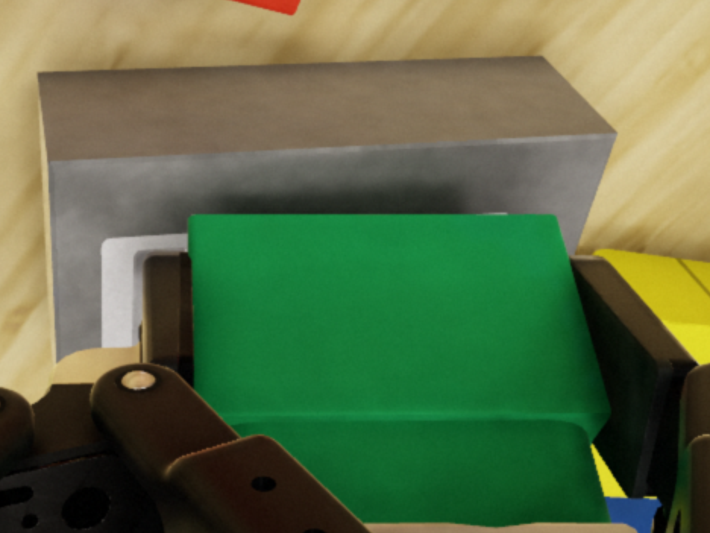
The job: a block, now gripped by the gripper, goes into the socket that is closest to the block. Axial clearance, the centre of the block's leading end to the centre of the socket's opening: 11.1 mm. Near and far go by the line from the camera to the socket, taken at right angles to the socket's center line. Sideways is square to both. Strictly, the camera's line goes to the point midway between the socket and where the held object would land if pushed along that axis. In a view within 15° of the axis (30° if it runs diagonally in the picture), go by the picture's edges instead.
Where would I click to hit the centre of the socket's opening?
(301,311)
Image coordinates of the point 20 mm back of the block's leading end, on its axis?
(374,364)
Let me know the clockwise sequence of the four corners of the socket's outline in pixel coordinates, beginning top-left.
(133,250), (480,226), (442,361), (130,391)
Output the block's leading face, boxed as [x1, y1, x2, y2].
[186, 213, 558, 316]
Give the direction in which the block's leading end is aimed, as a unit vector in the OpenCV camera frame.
[-0.02, -0.80, 0.60]
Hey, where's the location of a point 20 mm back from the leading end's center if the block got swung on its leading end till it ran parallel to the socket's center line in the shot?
(398,343)
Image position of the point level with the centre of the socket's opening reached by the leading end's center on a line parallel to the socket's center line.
(343,231)
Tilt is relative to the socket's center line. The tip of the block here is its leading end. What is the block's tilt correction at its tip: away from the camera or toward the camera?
The tip needs 11° away from the camera.
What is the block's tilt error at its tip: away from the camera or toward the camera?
The tip is off by 11° toward the camera.
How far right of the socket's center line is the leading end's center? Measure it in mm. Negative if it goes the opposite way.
13.6
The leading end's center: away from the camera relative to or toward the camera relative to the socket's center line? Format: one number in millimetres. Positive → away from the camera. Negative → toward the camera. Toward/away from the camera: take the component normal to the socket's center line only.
-15.0
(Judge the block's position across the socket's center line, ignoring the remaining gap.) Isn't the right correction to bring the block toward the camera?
No
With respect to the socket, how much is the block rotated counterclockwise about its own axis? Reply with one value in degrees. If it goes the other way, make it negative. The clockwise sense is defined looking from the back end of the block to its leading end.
4
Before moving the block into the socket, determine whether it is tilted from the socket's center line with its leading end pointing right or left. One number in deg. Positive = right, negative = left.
14
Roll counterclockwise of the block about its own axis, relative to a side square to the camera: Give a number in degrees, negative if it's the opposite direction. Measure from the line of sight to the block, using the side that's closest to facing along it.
-13
